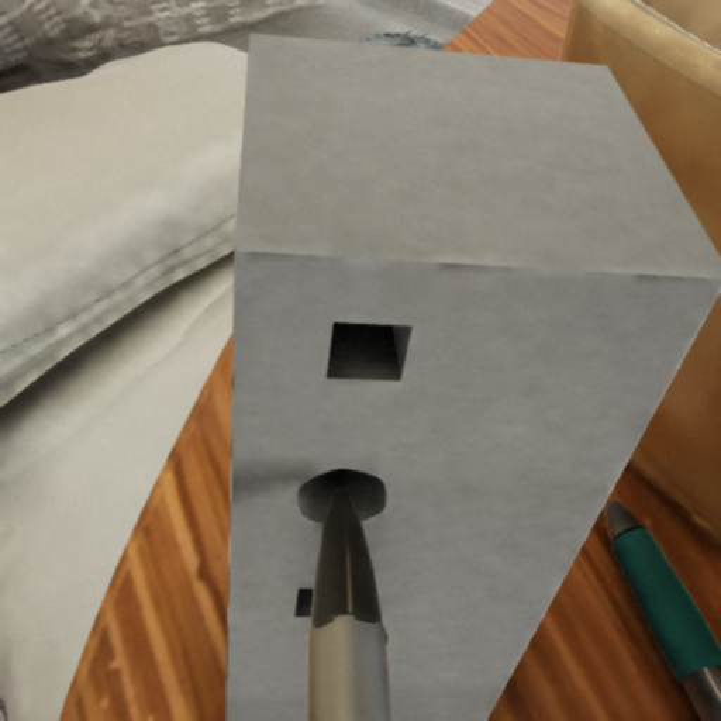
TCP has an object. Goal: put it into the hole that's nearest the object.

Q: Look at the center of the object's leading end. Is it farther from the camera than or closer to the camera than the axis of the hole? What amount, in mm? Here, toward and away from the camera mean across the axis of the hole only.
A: closer, 6.3 mm

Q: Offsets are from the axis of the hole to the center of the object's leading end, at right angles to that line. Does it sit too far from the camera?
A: No.

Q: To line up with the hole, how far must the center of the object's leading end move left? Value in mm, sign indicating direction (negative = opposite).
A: -0.1

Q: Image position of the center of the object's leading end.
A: (340, 490)

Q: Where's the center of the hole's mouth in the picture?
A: (342, 499)

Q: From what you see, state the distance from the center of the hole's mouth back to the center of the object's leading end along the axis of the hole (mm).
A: 3.3 mm

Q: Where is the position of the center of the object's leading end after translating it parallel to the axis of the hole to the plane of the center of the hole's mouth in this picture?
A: (339, 468)

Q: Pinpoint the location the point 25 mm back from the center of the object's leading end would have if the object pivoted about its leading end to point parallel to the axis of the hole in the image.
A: (352, 698)
